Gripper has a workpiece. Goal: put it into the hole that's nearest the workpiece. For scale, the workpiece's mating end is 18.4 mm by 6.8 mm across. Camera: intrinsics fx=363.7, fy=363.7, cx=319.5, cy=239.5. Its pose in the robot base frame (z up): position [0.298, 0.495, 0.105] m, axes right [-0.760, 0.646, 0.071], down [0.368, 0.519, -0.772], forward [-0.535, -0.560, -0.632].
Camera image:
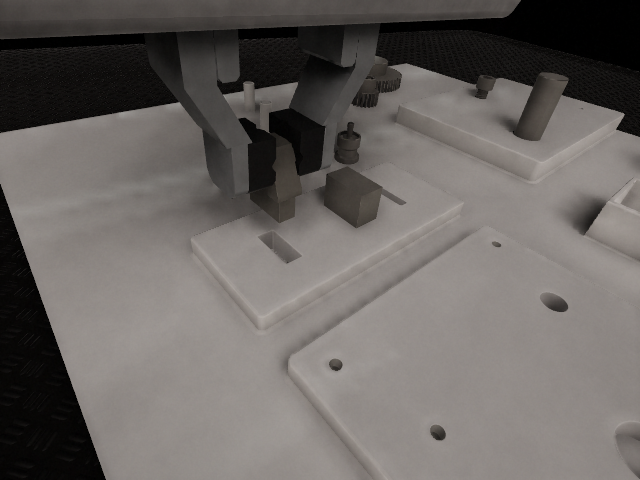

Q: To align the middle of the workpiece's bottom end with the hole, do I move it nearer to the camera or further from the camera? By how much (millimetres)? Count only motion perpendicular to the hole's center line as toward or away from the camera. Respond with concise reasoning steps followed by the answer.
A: Leading end at (271, 207), hole at (279, 245)
Gap along the axis ≈ 15.9 mm
Pushed straight in, it lands at (272, 241)
Its miss has a component of 4.2 px further from the camera
Scale that way ≈ 1.66 px/mm
Offset = 4.2 / 1.66 = 2.5 mm
Answer: nearer, 2.5 mm
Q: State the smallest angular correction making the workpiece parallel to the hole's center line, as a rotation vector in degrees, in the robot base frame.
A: [0, 0, 0]
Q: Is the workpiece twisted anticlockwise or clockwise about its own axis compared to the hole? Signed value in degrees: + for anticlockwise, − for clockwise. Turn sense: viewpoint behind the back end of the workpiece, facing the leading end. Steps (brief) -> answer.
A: Across its leading end, its midline runs from (263, 210) to (279, 204)
Matched to the hole, that would run from (263, 210) to (279, 204)
So it's rolled about 0°
Answer: 0
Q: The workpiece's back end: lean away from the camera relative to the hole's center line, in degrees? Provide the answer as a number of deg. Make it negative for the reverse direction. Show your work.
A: Leading end at (271, 207)
10 mm back along its center line: (271, 183)
If it were straight, that would be at (271, 183)
The difference has a component of 0.1 px further from the camera
At about 1.5 px/mm, that's 0.1 / 1.5 = 0.1 mm
Its back end leans asin(0.1 / 10) = 1° that way, so its leading end points nearer to the camera
Answer: 1
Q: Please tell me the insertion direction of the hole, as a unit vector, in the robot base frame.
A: [0.00, 0.00, -1.00]
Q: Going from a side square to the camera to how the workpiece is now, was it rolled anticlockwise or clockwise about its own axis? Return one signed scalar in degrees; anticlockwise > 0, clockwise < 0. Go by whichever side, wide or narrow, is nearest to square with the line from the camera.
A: 35
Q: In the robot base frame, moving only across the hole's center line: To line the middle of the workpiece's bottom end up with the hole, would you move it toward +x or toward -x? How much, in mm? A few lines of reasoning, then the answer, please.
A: Move to the right ≈ 2.6 mm, along [-0.82, 0.57, 0.00]
Move further from the camera ≈ -2.5 mm, along [-0.57, -0.82, 0.00]
x: 2.6 × -0.82 + -2.5 × -0.57 = -0.7 mm
Answer: -x, 0.7 mm
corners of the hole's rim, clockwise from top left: (256, 236), (272, 229), (302, 255), (286, 263)
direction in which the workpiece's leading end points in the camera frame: [-0.08, 0.77, 0.63]
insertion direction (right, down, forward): [-0.07, 0.77, 0.63]
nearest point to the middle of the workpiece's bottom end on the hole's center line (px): (279, 211)
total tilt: 0°
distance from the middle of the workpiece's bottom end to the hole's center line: 3.7 mm
